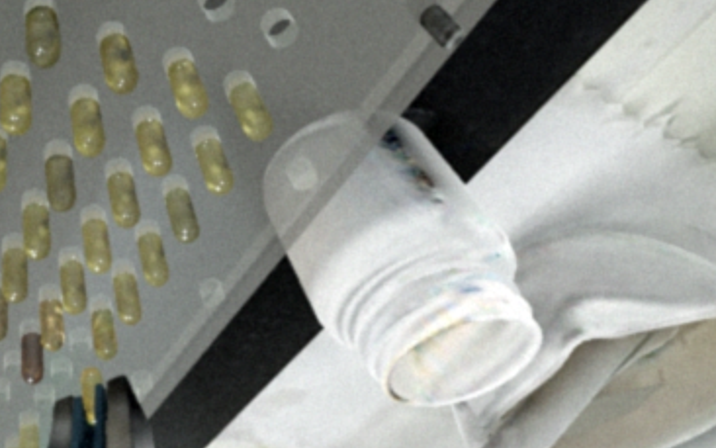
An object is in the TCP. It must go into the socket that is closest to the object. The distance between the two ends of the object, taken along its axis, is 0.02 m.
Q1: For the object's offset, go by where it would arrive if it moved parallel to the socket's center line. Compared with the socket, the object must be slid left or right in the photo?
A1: Left
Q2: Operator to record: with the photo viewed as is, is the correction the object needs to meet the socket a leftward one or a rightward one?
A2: Leftward
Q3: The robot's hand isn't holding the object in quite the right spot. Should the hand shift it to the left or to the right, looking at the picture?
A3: It should shift it to the left.
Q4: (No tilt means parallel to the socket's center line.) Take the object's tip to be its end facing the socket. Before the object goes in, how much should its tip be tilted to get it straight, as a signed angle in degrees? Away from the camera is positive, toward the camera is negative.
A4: -9.1°
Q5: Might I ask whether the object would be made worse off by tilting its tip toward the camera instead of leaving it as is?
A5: No
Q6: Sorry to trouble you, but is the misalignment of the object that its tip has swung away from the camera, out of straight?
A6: Yes
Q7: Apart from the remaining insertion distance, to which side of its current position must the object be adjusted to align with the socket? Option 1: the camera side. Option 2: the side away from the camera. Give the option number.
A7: 1
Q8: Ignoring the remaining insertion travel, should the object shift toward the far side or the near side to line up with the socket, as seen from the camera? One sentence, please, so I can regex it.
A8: It should shift toward the near side.
